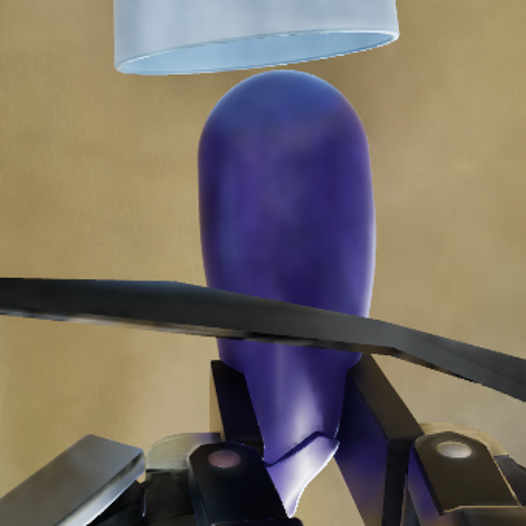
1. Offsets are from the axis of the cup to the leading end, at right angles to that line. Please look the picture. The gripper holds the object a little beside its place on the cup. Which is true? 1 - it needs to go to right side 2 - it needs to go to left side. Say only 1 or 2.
2
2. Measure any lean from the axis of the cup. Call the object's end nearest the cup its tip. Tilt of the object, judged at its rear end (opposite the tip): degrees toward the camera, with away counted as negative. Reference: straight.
-4°
